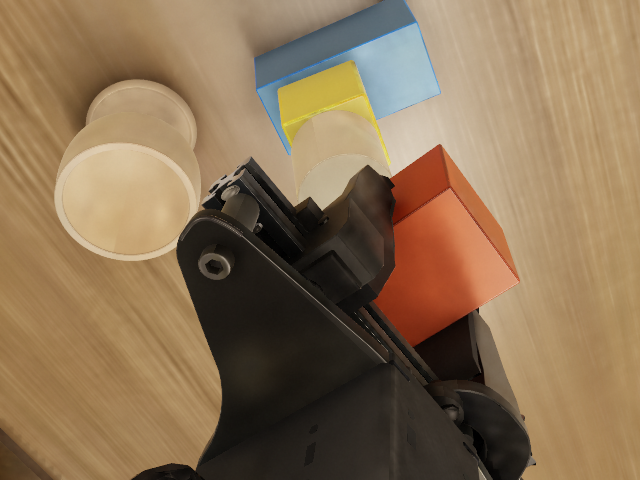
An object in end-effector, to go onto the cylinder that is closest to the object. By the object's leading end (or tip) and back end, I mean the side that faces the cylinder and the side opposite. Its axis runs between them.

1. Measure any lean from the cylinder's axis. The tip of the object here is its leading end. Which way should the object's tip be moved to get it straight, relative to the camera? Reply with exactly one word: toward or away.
toward

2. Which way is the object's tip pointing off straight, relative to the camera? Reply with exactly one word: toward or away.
away

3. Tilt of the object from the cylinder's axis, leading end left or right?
Right

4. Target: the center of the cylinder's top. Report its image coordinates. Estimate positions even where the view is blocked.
(346,197)

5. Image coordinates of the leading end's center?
(377,249)

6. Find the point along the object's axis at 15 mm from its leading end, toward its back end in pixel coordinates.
(378,275)

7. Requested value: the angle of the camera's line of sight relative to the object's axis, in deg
26°

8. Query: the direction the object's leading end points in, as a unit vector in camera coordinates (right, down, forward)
[0.06, -0.42, 0.90]

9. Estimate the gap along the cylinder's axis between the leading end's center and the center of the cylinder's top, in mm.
29.7 mm

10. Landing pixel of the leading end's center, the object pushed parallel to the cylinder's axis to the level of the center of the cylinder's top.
(362,192)

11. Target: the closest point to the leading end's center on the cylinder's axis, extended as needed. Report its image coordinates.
(360,255)

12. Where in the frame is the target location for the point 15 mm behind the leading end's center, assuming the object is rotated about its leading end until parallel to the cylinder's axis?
(387,284)

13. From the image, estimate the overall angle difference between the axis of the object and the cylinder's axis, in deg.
13°
